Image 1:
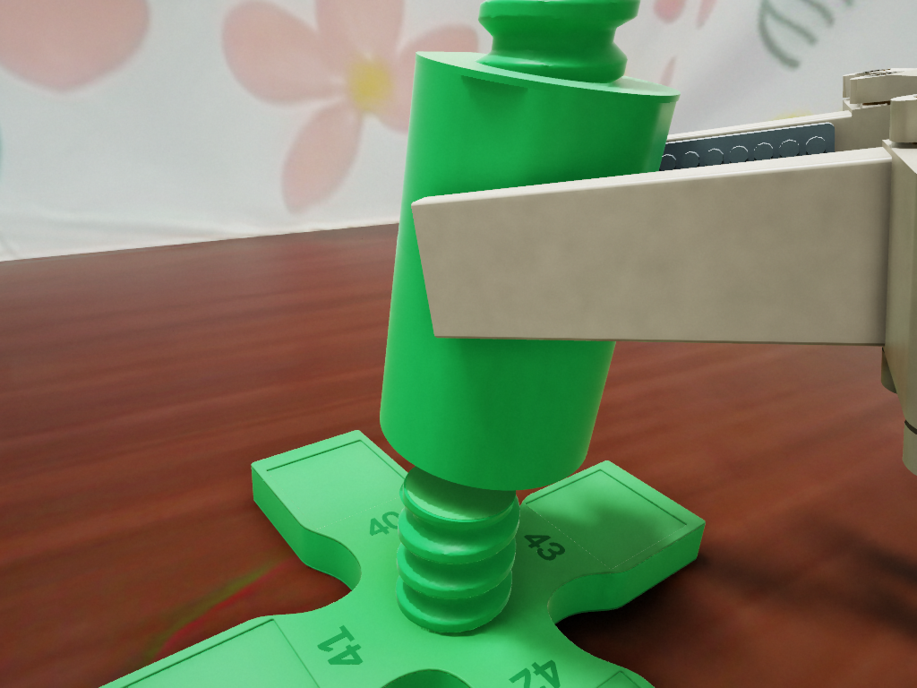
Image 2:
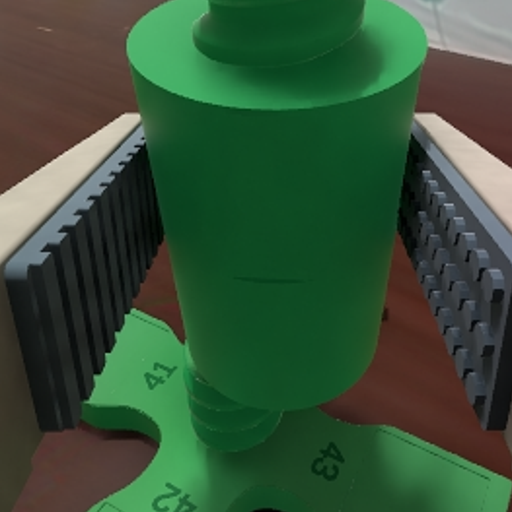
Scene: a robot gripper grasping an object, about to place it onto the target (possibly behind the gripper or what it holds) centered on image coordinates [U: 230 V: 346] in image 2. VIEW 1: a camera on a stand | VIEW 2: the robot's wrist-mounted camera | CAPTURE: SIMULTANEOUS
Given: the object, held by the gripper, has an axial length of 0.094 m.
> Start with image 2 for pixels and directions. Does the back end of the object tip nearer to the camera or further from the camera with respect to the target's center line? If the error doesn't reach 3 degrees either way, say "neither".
nearer
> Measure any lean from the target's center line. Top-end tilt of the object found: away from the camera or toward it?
The top end is tilted 5° toward the camera.
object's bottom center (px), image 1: (484, 423)
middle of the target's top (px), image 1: (459, 485)
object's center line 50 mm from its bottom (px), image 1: (528, 176)
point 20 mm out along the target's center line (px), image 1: (466, 392)
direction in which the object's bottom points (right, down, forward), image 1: [-0.13, 0.89, 0.44]
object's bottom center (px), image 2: (282, 323)
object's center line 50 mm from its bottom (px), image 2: (279, 133)
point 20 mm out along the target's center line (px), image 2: (224, 282)
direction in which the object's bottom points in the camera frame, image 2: [0.00, 0.74, 0.67]
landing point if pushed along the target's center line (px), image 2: (282, 345)
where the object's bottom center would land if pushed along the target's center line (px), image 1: (481, 454)
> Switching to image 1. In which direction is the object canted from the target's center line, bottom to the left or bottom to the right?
left
